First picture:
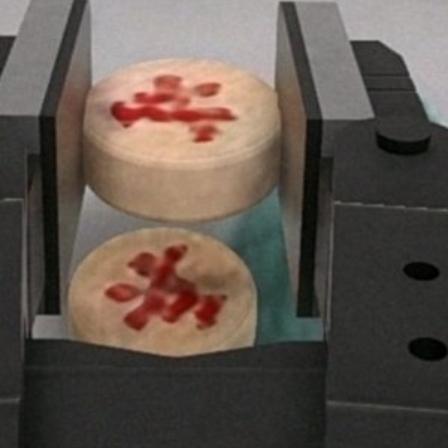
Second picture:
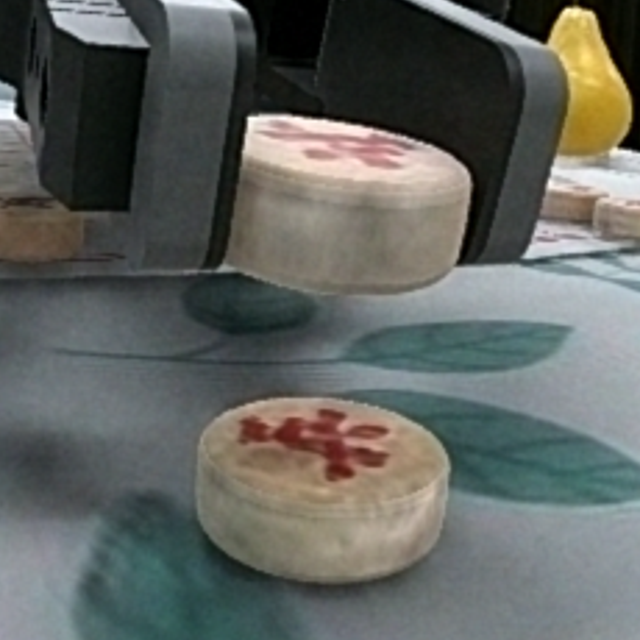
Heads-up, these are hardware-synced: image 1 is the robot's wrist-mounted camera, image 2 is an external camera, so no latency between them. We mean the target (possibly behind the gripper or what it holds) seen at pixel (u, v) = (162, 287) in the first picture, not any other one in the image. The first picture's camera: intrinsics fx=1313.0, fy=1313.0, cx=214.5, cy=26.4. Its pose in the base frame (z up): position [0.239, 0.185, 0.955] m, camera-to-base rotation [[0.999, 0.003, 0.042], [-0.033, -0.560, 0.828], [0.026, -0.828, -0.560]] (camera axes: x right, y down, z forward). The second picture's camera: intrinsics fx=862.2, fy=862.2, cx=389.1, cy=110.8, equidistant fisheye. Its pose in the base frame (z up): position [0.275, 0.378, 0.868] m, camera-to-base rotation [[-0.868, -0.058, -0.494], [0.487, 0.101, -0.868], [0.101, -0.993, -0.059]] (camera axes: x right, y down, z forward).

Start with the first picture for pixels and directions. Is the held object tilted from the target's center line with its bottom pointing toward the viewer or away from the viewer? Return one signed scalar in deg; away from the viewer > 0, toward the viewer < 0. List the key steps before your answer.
Bottom at (182, 170)
10 mm back along its center line: (182, 99)
If it were straight, that would be at (183, 105)
The difference has a component of 6.6 px away from the viewer
At about 5.13 px/mm, that's 6.6 / 5.13 = 1.3 mm
Its rear end leans asin(1.3 / 10) = 7° that way, so its bottom points toward the viewer
Answer: -7
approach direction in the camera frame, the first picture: [-0.03, 0.83, 0.56]
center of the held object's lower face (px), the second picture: (321, 246)
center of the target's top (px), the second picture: (325, 441)
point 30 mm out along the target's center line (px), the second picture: (353, 138)
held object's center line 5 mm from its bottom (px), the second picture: (329, 194)
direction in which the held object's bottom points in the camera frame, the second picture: [-0.16, 0.97, 0.17]
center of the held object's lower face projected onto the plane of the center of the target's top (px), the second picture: (304, 443)
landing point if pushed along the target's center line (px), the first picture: (180, 287)
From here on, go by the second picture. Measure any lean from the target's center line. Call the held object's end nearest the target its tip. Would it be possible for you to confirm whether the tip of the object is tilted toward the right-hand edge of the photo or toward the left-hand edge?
It is tilted toward the left-hand edge.
